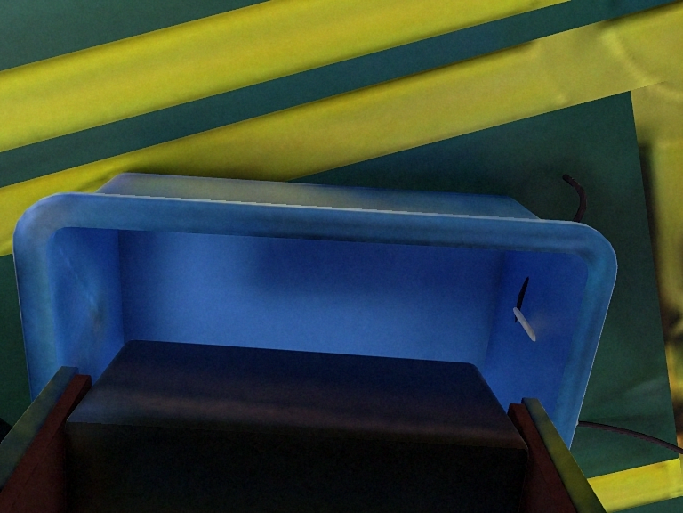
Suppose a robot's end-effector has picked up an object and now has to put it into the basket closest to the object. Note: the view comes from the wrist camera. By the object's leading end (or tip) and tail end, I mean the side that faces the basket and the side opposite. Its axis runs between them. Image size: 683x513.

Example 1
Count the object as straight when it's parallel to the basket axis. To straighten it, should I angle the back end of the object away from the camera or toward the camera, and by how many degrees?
Away from the camera, 8.8 degrees
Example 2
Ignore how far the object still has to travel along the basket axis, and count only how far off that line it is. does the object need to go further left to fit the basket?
no
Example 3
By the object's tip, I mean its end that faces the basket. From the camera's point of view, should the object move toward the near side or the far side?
Toward the far side.
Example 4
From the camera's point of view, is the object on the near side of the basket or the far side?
The near side.
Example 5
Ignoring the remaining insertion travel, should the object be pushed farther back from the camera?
Yes.
